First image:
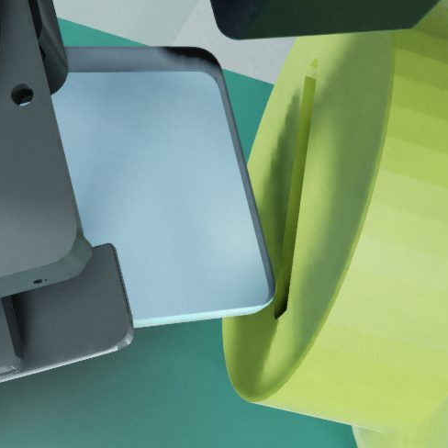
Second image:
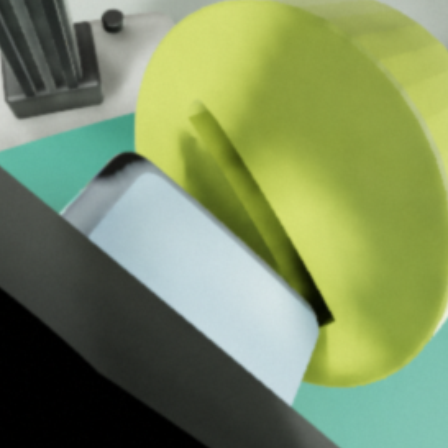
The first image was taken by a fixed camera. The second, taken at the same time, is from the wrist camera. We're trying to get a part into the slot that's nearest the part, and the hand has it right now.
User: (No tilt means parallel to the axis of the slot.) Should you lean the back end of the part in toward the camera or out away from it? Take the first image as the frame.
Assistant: away
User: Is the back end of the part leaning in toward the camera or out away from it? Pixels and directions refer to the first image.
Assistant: toward
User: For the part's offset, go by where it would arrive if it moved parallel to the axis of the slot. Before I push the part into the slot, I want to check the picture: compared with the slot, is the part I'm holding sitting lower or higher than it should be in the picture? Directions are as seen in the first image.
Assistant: lower
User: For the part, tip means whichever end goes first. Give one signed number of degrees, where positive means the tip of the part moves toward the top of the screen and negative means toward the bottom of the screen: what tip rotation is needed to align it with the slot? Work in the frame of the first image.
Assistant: -16
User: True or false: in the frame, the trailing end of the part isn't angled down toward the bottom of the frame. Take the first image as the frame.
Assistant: False
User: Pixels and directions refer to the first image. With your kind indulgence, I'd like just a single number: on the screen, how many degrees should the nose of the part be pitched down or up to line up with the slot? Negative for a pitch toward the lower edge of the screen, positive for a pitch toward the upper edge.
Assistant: -16°
